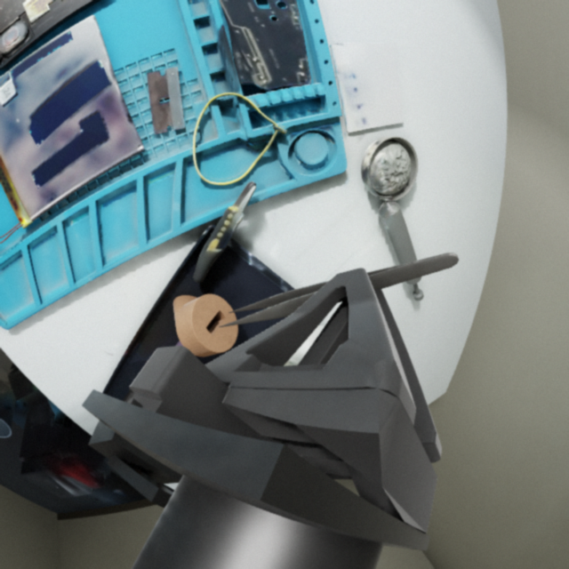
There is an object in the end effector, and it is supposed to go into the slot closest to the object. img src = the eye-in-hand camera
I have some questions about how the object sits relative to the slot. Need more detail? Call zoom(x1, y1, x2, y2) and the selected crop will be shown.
zoom(180, 240, 320, 380)
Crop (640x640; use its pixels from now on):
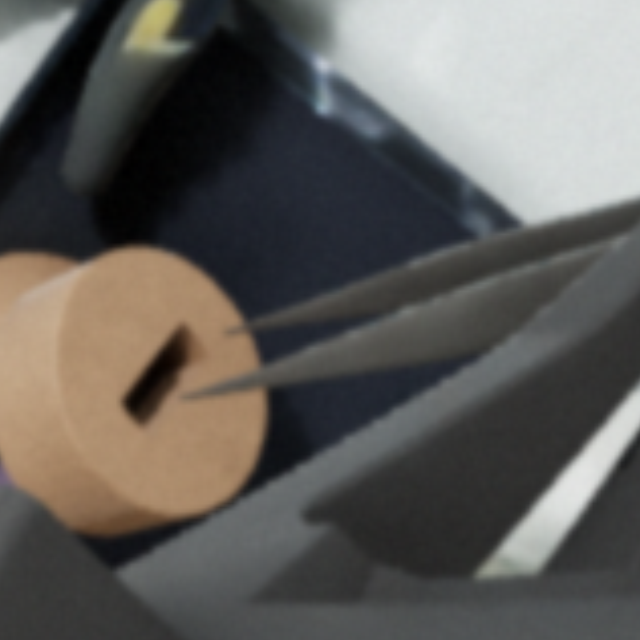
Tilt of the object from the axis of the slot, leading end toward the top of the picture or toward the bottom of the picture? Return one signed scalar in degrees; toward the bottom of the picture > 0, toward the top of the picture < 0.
-4
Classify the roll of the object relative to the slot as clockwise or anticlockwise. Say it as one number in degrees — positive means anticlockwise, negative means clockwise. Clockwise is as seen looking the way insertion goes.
+3
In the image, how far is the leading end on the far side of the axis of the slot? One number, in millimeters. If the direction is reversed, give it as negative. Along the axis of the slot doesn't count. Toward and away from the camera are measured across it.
-4
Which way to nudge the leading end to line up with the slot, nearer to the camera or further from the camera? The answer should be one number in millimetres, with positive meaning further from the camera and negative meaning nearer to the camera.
+4
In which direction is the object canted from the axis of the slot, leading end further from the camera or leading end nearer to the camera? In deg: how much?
further, 1°
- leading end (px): (202, 365)
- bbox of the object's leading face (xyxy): [177, 330, 227, 402]
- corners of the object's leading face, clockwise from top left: (223, 330), (227, 334), (180, 402), (177, 397)
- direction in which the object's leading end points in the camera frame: [-0.80, 0.24, 0.56]
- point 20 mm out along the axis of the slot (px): (260, 344)
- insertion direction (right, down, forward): [-0.78, 0.32, 0.54]
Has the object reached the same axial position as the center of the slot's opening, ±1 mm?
no
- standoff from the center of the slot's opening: 12 mm
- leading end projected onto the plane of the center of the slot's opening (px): (148, 385)
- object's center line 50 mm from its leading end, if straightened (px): (491, 258)
